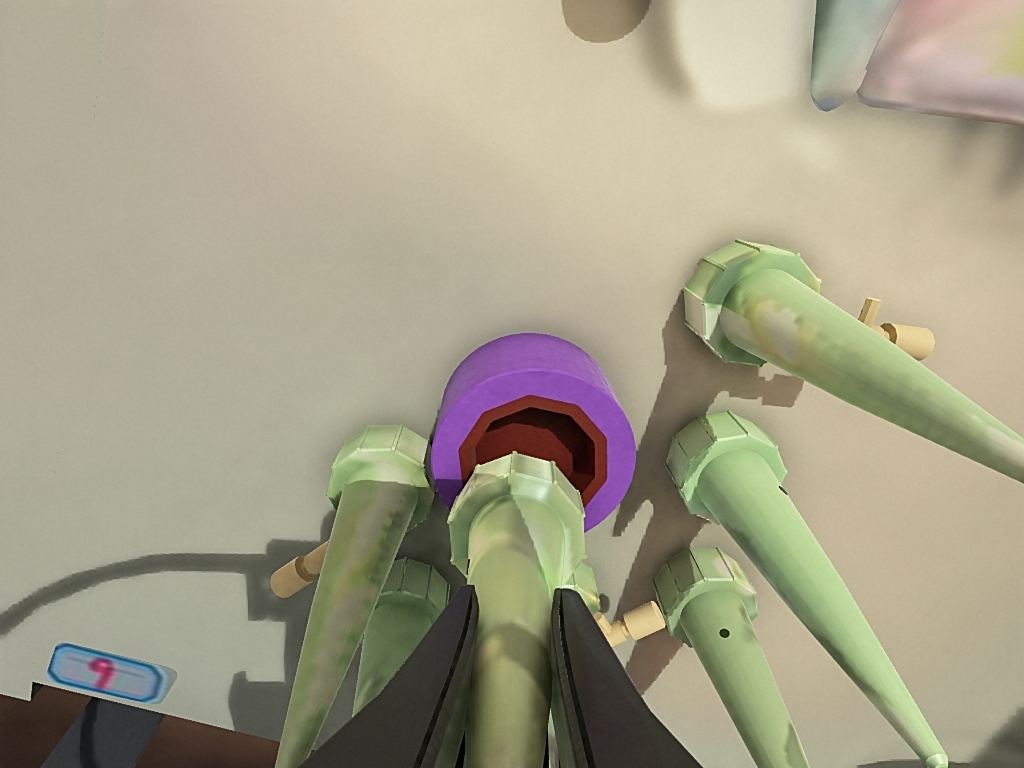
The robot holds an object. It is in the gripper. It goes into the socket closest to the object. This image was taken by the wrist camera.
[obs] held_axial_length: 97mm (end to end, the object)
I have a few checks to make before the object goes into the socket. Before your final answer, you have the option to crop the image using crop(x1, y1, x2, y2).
crop(240, 218, 790, 768)
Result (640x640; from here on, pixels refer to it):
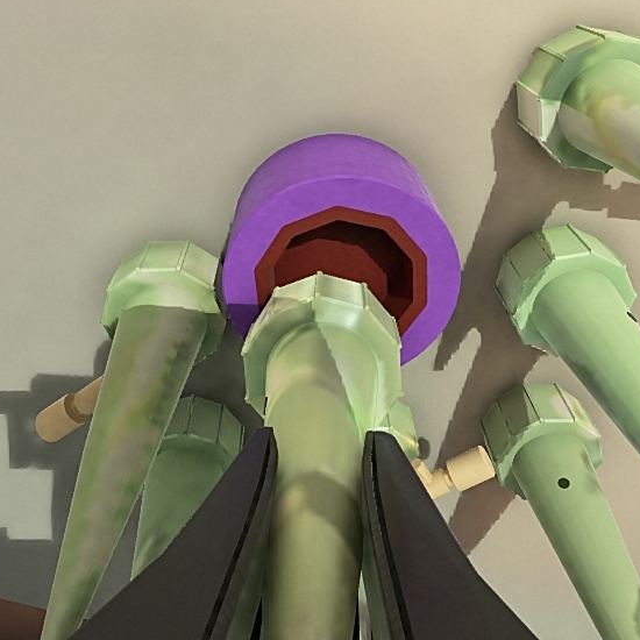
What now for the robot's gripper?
Swing the object's back end 2° right and 14° farther from the camera, pivoting on its leading end. Move the object 0.005 m right and 0.008 m closer to the camera. Then push it straight in.
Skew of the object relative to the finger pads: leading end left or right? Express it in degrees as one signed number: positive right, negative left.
0
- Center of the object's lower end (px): (324, 343)
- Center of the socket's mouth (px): (342, 287)
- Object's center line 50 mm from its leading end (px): (316, 484)
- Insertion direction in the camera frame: [-0.03, -0.39, 0.92]
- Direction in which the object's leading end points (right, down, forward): [0.03, -0.16, 0.99]
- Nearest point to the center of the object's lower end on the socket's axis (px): (344, 309)
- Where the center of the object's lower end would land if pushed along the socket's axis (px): (322, 319)
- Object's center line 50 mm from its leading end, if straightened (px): (338, 554)
